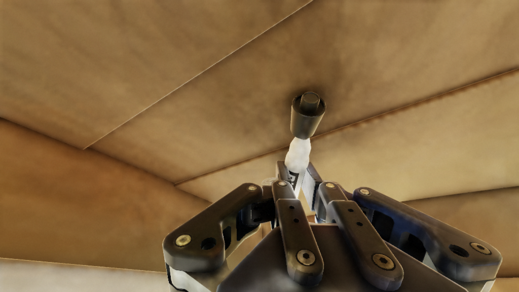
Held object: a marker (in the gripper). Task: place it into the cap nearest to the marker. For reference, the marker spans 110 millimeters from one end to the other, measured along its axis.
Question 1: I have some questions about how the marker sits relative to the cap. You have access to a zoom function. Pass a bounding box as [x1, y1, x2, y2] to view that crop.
[260, 110, 360, 210]
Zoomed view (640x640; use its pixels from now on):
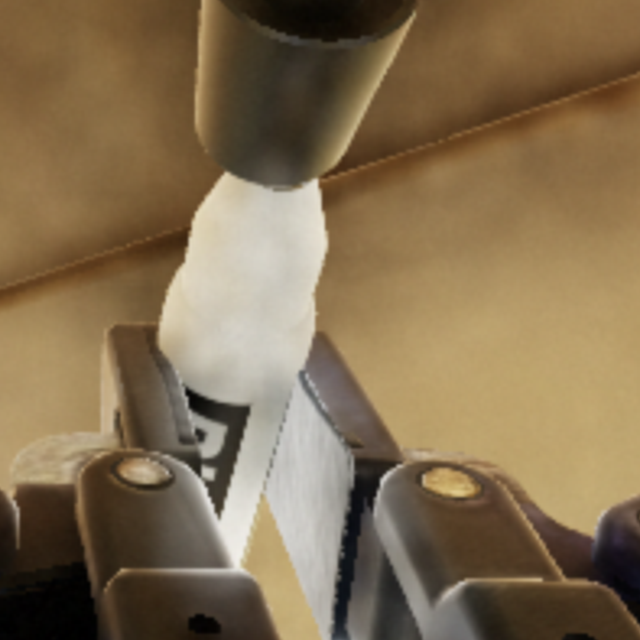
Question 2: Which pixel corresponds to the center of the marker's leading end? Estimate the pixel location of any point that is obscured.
x=276, y=164
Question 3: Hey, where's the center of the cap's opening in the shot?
x=270, y=127
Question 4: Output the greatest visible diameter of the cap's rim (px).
147 px
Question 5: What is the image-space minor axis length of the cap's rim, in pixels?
111 px
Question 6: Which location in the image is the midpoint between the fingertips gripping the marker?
x=211, y=400
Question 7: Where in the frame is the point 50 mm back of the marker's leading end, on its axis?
x=204, y=455
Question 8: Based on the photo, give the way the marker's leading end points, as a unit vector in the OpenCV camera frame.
[0.04, -0.71, -0.70]
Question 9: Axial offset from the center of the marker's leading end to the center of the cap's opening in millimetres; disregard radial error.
3.5 mm
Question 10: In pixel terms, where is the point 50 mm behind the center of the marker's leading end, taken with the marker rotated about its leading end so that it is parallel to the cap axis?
x=211, y=392
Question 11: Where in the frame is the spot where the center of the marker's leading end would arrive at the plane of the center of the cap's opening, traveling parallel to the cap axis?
x=282, y=143
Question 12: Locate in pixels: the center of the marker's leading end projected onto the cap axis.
x=264, y=148
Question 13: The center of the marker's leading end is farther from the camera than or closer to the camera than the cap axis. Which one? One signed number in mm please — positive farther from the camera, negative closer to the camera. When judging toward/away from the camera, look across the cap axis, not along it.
-1.7
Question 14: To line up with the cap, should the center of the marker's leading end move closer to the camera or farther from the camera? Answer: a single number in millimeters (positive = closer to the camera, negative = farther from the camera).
-1.7
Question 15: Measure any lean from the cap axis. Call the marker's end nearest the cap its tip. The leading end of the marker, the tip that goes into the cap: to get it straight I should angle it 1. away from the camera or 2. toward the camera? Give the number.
2
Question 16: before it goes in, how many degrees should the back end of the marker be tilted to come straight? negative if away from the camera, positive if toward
-11°
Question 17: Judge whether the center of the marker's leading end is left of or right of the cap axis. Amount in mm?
right, 1.6 mm
